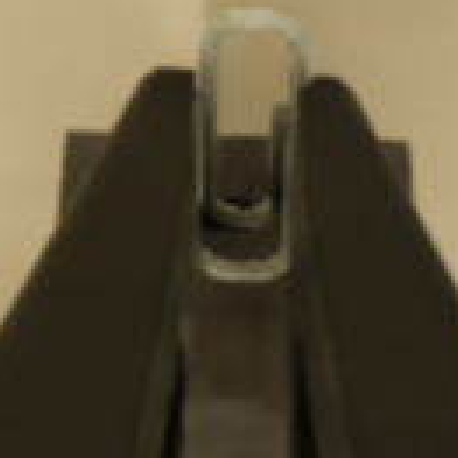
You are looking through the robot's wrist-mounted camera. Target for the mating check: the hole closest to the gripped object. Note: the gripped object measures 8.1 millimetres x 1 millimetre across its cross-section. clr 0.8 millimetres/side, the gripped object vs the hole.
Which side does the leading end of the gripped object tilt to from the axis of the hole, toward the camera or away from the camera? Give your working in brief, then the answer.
If it were straight, the gripped object would be seen about 24° from end-on
It's seen about 30° from end-on
Its tail end leans 30 - 24 = 6° away from the camera, so its leading end points toward the camera
=> Toward
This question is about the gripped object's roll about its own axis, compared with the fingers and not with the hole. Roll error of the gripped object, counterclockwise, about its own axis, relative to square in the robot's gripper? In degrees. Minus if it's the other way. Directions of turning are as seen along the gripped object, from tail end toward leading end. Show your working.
Across its leading end, its midline runs from [199, 274] to [280, 280]
Square in the fingers, that would run from [199, 275] to [280, 279]
So it's rolled about 1° clockwise
=> -1
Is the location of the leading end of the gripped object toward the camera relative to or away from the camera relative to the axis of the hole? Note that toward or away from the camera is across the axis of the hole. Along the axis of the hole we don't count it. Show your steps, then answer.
Leading end at [239, 277], hole at [191, 212]
Gap along the axis ≈ 3.3 mm
Pushed straight in, it lands at [239, 298]
Its miss has a component of 85.3 px toward the camera
Scale that way ≈ 13.3 px/mm
Offset = 85.3 / 13.3 = 6.4 mm
=> Toward
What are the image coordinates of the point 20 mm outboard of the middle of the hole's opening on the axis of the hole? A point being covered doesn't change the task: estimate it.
[187, 70]
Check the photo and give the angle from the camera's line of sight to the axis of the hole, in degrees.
26
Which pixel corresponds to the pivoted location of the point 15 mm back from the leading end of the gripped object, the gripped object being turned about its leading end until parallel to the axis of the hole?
[241, 173]
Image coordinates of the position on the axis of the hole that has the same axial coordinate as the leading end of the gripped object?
[190, 191]
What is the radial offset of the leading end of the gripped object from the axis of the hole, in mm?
7.3
